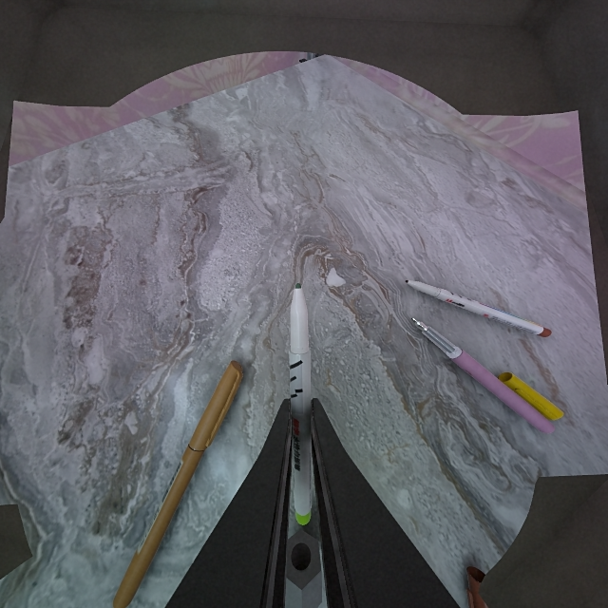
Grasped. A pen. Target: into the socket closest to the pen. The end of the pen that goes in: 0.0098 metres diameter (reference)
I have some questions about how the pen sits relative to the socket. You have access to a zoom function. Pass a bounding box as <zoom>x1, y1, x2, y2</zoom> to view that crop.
<zoom>240, 430, 410, 600</zoom>
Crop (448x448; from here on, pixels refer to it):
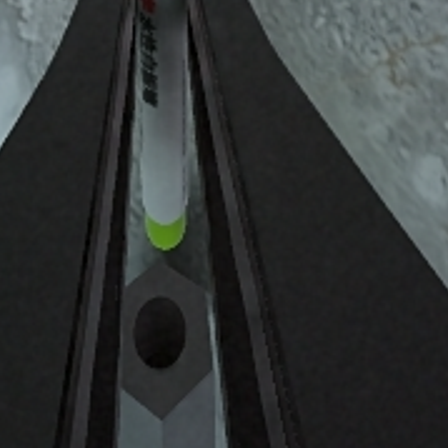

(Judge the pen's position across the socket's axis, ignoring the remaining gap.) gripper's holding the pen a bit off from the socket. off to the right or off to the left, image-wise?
to the right

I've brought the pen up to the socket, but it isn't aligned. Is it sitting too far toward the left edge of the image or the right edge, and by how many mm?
The right edge, 2 mm

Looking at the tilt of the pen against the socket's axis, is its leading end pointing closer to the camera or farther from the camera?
farther

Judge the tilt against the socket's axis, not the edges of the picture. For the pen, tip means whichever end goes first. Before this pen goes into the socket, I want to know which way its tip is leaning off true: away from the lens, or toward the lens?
Away from the lens

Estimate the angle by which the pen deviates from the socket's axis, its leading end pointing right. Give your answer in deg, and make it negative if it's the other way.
1

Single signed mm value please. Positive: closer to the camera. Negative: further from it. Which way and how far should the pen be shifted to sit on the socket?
3

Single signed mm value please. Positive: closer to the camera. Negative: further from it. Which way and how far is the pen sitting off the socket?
-3

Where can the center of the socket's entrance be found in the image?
(159, 330)

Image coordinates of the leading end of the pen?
(165, 222)

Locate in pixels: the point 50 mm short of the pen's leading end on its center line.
(161, 24)

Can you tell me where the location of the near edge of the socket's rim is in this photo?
(160, 369)

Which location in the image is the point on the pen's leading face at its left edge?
(146, 223)

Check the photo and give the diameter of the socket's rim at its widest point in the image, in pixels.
73 px

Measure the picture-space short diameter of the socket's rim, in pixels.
53 px

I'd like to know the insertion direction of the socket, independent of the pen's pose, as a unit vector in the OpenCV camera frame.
[0.01, 1.00, -0.04]

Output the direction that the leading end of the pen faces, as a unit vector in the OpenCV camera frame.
[0.02, 0.99, 0.17]

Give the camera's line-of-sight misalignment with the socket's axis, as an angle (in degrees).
38°

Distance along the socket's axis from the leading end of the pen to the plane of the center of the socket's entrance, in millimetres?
18 mm

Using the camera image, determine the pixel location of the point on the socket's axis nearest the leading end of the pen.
(158, 238)

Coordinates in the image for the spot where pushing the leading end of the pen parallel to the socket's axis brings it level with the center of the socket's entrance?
(167, 312)
